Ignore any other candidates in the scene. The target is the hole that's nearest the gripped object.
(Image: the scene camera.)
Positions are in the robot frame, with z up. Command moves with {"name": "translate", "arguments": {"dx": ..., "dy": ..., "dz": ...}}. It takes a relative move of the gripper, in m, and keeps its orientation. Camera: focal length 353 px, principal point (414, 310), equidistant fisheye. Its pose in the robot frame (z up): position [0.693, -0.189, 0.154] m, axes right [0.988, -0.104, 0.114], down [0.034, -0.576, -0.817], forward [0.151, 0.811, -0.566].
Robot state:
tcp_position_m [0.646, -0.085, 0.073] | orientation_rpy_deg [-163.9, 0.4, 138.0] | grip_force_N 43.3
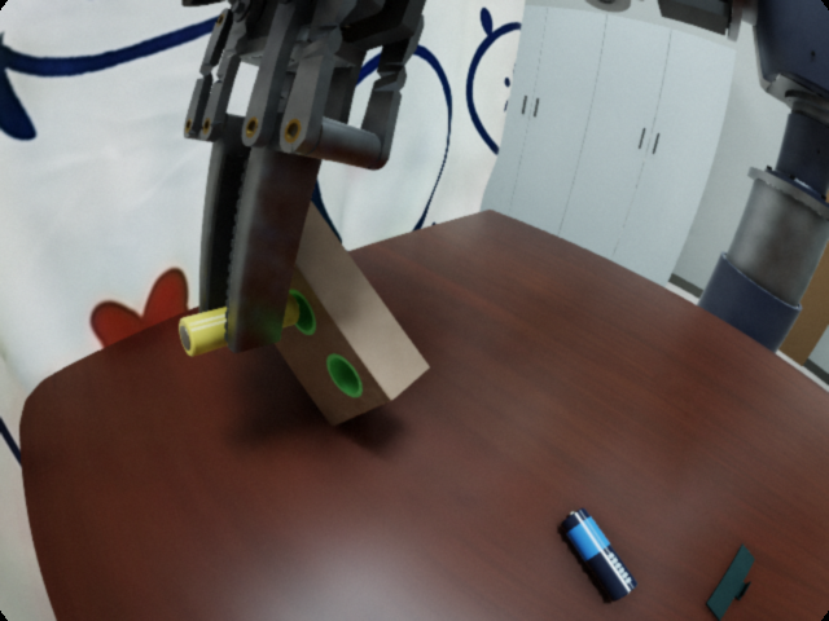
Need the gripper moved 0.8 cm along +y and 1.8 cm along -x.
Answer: {"name": "translate", "arguments": {"dx": -0.018, "dy": 0.008, "dz": 0.000}}
